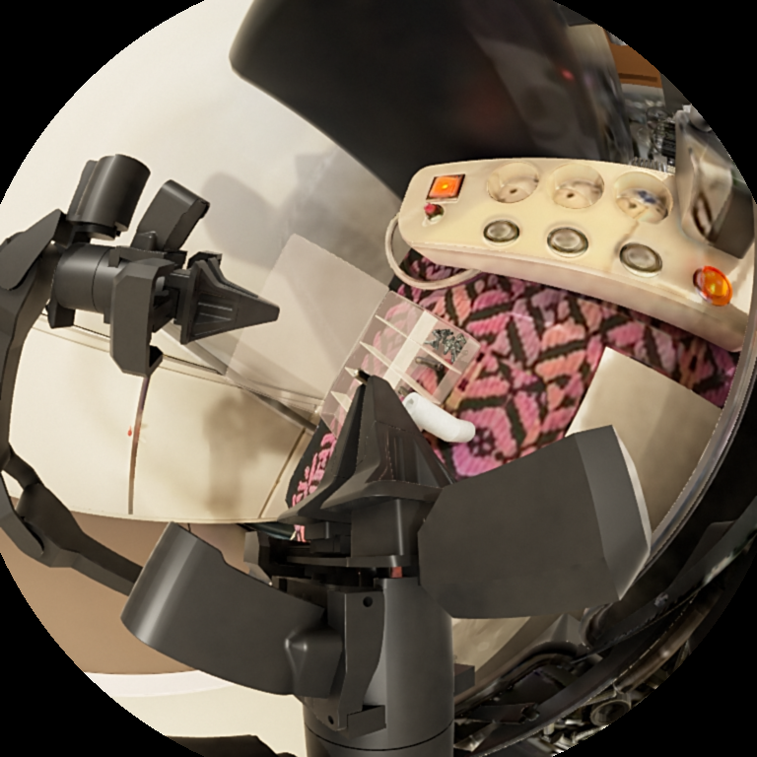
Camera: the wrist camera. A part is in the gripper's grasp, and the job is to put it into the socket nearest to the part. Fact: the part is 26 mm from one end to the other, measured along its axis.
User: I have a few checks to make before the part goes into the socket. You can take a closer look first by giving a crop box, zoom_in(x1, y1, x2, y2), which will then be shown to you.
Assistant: zoom_in(350, 340, 450, 440)
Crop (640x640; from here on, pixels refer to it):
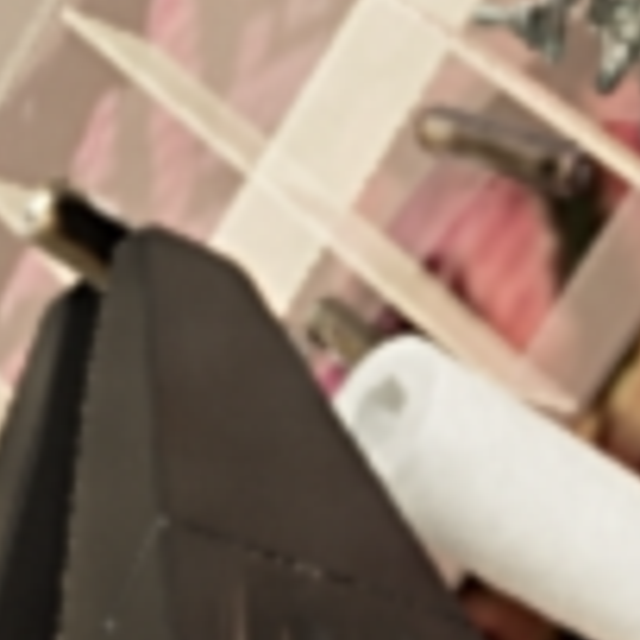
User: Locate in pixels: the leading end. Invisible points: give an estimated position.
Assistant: (288, 363)
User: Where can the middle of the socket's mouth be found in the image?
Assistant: (376, 415)
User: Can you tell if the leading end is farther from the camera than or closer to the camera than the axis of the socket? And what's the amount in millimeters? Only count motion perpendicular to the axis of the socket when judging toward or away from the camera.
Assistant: closer, 3 mm
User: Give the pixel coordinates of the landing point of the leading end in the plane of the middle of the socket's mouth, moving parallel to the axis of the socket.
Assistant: (393, 426)
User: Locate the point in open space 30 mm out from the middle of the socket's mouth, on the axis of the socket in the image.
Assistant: (106, 250)
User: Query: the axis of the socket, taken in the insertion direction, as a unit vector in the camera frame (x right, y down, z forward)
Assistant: [0.78, 0.48, 0.39]
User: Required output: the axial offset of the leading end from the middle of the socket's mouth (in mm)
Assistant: 12 mm
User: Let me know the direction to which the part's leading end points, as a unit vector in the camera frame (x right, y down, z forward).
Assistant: [0.78, 0.50, 0.38]
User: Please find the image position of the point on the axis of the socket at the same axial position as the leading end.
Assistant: (273, 352)
